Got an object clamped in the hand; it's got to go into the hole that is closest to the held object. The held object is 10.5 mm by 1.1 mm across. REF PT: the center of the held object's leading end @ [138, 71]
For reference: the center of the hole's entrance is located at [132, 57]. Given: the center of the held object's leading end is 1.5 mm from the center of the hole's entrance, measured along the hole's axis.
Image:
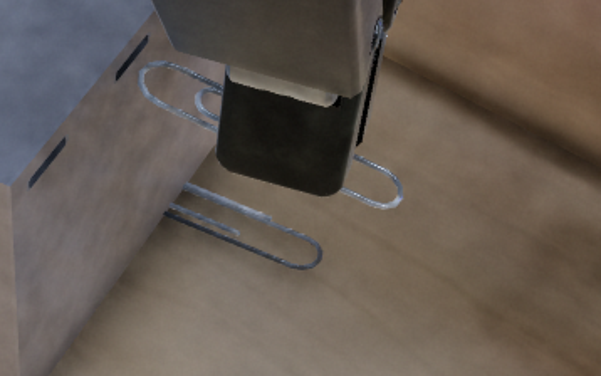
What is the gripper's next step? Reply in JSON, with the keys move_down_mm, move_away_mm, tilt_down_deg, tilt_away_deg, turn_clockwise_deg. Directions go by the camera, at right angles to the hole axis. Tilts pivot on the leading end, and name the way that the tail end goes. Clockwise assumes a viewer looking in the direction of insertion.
{"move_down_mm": -1.7, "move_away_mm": -1.4, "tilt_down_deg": -4, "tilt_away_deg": -16, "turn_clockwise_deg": -1}
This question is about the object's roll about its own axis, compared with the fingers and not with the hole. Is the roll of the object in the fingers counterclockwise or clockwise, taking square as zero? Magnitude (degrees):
Counterclockwise, 1.5 degrees
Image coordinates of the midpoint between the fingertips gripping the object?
[295, 148]
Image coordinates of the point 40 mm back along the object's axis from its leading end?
[354, 173]
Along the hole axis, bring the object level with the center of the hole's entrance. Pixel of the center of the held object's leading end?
[131, 68]
